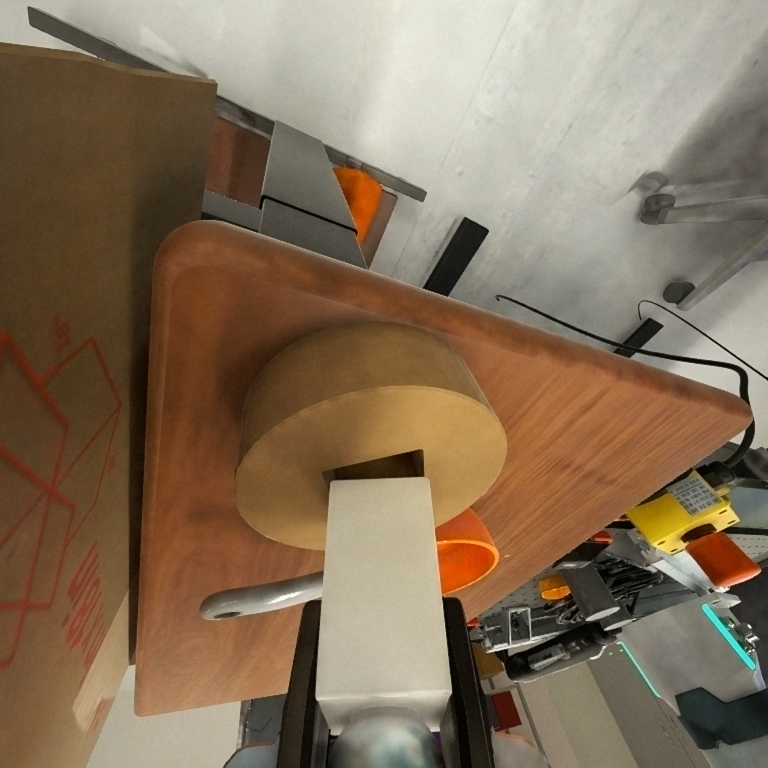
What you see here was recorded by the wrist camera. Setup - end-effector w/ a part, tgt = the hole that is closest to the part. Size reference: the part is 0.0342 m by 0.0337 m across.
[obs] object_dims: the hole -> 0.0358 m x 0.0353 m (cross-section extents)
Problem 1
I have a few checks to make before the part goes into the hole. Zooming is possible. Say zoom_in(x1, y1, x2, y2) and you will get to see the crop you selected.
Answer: zoom_in(140, 298, 610, 768)
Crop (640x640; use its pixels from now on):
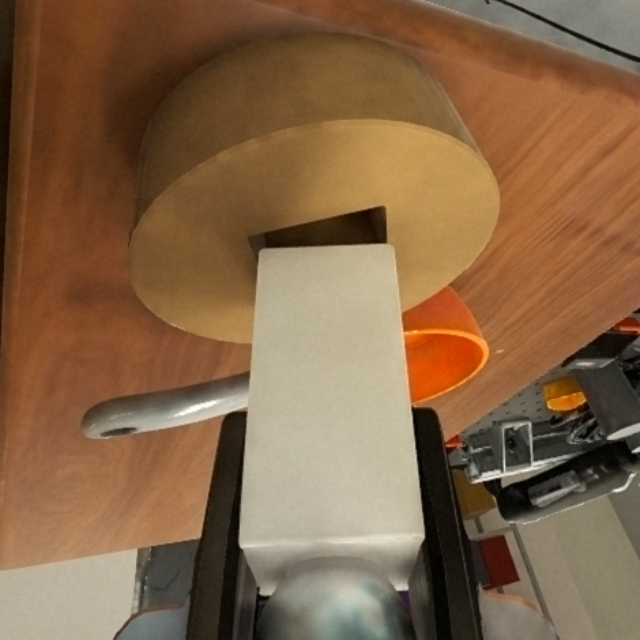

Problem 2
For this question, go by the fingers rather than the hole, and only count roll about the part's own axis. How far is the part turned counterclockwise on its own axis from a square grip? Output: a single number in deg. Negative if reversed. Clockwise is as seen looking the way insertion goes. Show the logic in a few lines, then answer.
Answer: Across its leading end, its midline runs from [266, 289] to [391, 284]
Square in the fingers, that would run from [265, 288] to [391, 286]
So it's rolled about 2° counterclockwise
=> 2

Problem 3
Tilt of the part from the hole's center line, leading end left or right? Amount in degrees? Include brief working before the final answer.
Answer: Leading end at [328, 287]
50 mm back along its center line: [333, 518]
If it were straight, that would be at [377, 522]
The difference has a component of 42.3 px left
At about 5.34 px/mm, that's 42.3 / 5.34 = 7.9 mm
Its rear end leans asin(7.9 / 50) = 9° that way, so its leading end points right
=> Right, 9°

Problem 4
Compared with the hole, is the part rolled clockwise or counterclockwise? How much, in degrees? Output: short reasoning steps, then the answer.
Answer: Across its leading end, its midline runs from [266, 289] to [391, 284]
Matched to the hole, that would run from [266, 293] to [391, 281]
So it's rolled about 5° clockwise
=> Clockwise, 5°

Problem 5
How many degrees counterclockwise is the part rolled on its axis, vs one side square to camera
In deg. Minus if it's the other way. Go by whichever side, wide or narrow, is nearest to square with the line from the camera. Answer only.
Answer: 1

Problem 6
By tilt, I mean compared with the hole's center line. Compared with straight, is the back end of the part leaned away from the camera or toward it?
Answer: Toward the camera

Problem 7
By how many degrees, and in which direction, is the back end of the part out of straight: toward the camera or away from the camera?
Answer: 9°, toward the camera

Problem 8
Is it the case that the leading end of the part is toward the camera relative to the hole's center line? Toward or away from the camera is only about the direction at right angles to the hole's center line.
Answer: No

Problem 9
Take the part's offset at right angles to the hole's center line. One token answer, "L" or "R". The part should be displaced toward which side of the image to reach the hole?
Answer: R
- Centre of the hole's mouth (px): [324, 258]
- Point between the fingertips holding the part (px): [331, 431]
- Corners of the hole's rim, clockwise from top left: [246, 236], [385, 204], [388, 276], [273, 304]
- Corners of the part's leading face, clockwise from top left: [258, 246], [393, 241], [389, 322], [272, 326]
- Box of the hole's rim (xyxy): [246, 204, 388, 304]
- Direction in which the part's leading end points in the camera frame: [-0.02, -0.56, 0.83]
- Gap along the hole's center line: 6.4 mm
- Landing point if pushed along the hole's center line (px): [324, 266]
